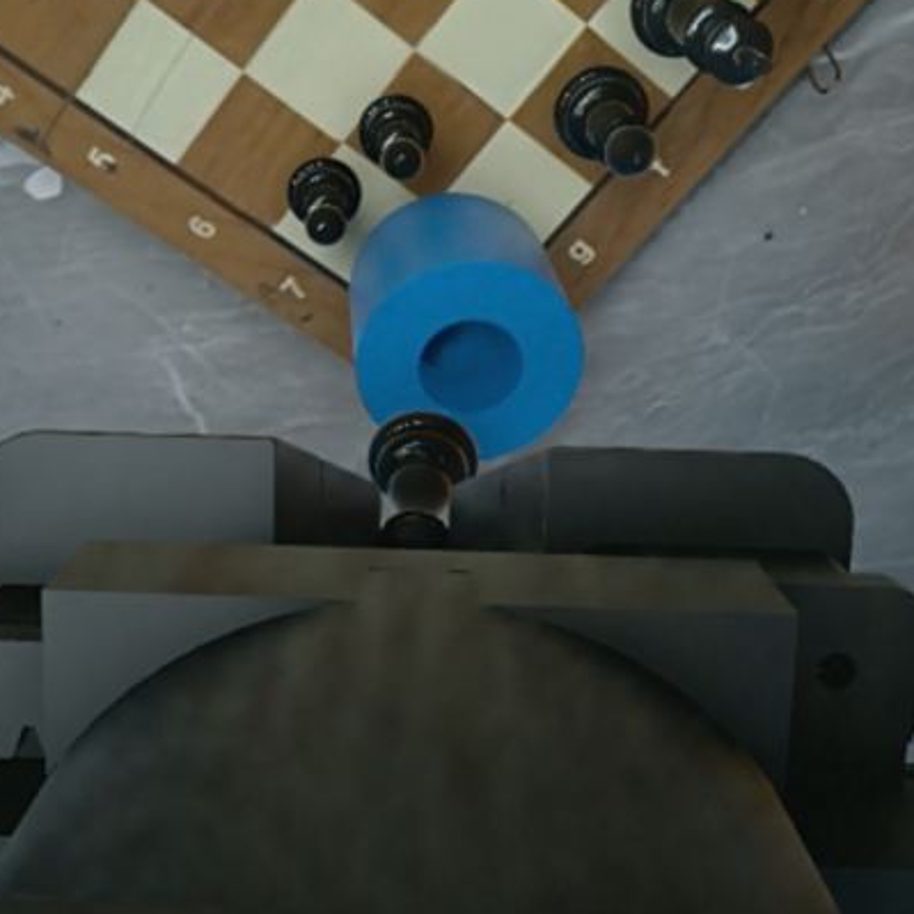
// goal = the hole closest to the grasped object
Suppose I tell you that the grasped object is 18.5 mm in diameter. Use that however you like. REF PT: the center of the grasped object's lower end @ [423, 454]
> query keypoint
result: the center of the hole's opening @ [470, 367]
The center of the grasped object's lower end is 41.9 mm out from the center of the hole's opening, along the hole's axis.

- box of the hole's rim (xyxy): [417, 319, 522, 412]
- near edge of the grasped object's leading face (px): [412, 407]
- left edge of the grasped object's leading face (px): [369, 460]
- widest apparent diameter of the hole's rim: 106 px
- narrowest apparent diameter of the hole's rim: 92 px
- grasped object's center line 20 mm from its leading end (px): [416, 529]
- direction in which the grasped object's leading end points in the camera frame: [0.07, -0.49, 0.87]
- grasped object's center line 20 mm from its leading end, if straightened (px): [435, 525]
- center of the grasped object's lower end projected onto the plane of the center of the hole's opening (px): [405, 339]
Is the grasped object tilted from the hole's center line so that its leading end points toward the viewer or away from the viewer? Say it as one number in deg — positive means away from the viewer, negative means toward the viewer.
-1
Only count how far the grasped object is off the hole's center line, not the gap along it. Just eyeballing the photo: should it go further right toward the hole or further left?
It should go further right.
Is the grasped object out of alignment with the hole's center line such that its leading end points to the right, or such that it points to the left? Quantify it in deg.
right, 9 degrees
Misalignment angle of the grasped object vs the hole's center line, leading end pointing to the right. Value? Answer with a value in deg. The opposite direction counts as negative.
9
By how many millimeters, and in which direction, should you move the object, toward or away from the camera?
9.3 mm away from the camera
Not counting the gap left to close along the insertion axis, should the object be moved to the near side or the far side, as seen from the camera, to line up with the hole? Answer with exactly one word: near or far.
far
